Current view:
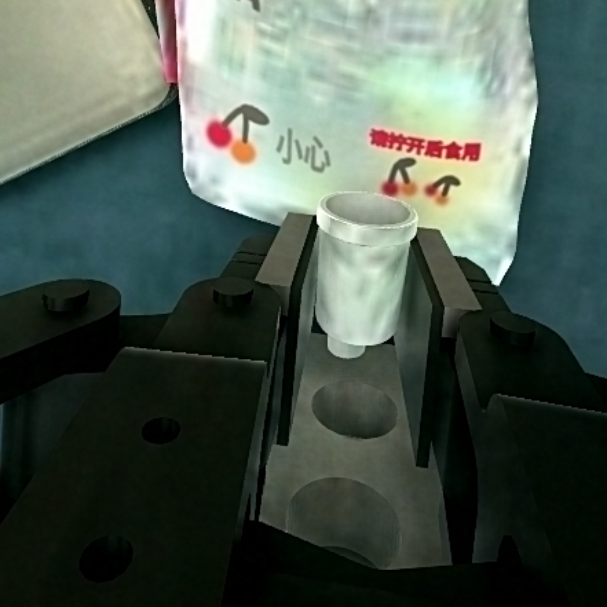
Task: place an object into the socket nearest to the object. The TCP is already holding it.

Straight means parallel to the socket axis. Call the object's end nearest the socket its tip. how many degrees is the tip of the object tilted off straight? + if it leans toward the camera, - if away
-5°
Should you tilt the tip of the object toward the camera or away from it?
toward
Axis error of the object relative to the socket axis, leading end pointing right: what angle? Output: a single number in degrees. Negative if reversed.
-1
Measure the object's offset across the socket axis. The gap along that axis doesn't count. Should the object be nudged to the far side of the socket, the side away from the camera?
No
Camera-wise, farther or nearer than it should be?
Farther
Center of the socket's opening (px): (343, 522)
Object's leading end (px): (355, 324)
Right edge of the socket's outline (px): (401, 533)
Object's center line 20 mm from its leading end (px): (366, 217)
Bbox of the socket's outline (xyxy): [286, 477, 401, 578]
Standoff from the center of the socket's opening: 29 mm
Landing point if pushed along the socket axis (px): (343, 480)
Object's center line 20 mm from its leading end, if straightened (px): (364, 214)
